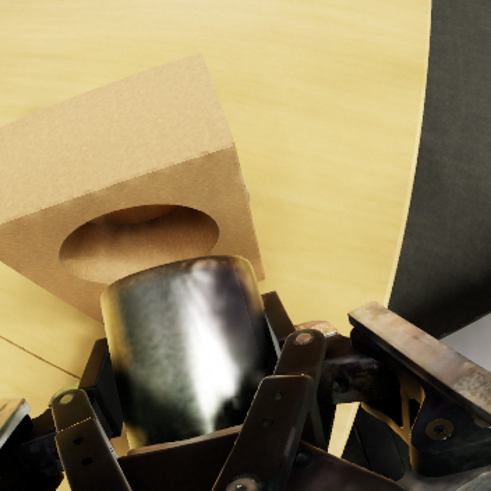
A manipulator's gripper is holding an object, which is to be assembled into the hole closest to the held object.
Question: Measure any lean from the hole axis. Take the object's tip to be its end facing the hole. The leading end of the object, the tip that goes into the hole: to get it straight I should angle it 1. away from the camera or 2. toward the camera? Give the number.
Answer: 1

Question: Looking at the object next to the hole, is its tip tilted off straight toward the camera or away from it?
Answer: Its tip is tilted off toward the camera.

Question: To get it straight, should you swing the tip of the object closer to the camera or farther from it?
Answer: farther

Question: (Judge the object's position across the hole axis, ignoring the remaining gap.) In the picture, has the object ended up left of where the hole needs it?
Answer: No

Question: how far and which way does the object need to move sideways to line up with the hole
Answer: 10.4 mm left

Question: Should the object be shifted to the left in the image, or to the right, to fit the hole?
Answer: It should be shifted to the left.

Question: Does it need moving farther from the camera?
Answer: No.
